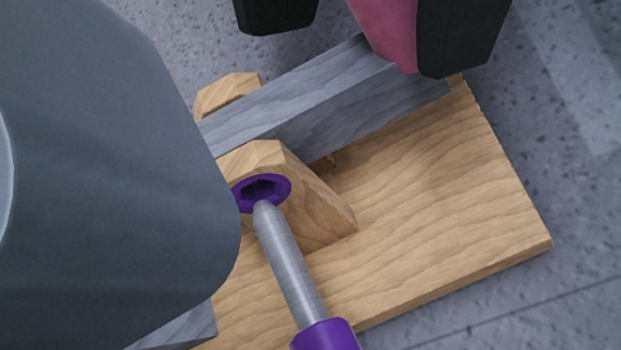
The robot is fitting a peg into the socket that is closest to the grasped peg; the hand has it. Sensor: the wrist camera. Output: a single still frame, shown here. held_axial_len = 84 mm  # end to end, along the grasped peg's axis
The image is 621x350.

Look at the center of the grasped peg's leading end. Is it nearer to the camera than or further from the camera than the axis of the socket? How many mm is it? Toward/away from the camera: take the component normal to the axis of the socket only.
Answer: 0.1 mm further
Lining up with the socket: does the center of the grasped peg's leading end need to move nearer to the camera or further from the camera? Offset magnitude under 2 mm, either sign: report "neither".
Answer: neither
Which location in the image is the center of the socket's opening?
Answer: (259, 193)
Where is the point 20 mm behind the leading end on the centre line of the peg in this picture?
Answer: (291, 271)
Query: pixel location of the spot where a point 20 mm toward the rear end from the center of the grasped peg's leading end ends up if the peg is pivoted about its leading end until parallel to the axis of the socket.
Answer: (280, 271)
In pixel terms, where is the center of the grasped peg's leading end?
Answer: (260, 203)
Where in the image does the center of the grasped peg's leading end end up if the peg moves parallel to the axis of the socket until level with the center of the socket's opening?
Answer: (258, 193)
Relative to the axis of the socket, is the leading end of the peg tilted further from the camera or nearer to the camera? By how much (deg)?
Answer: 5° nearer
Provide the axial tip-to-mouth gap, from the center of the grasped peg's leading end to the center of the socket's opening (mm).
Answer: 3.0
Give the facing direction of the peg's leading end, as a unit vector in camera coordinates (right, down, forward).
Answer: [-0.38, -0.81, 0.46]
